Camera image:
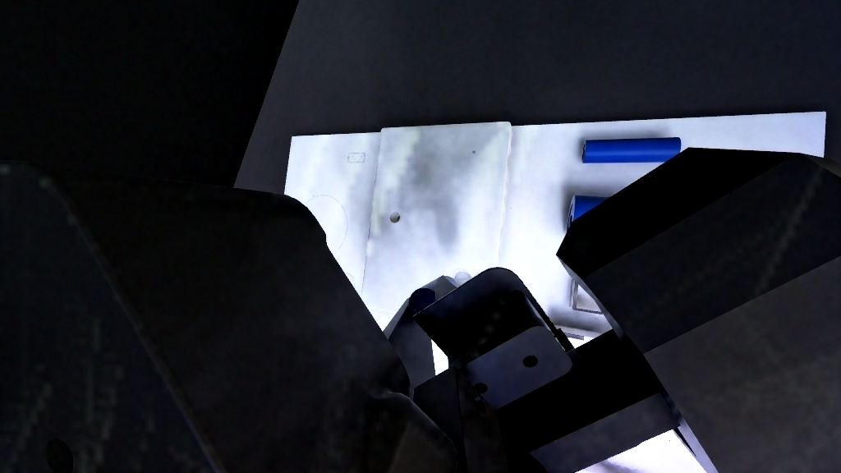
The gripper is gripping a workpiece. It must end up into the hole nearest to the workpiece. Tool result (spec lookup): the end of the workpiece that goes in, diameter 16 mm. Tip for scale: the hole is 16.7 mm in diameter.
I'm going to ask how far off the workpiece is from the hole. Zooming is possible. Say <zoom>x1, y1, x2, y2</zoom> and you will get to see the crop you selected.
<zoom>400, 230, 500, 330</zoom>
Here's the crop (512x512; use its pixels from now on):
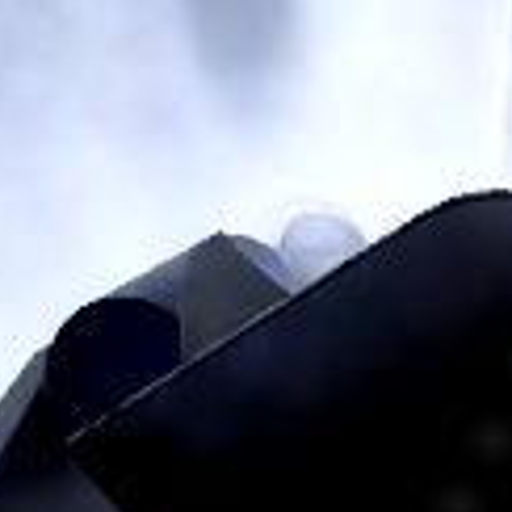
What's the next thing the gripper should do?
Swing the workpiece's rear end 4° to the left and 4° toward the top of the picture, pivoting on its leading end. Move the workpiece 2.9 mm to the right and 2.1 mm toward the top of the picture. Then guide it straight in.
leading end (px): (233, 298)
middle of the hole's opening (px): (311, 265)
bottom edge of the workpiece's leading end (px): (235, 363)
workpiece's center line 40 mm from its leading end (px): (147, 363)
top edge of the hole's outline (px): (310, 205)
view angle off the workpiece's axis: 15°
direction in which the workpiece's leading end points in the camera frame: [0.29, 0.01, 0.96]
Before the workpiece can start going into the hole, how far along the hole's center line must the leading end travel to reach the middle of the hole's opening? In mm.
Unclear when looking along the axis: probably 22 to 44 mm. A side view would help.
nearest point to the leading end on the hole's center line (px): (256, 281)
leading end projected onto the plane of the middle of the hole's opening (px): (291, 279)
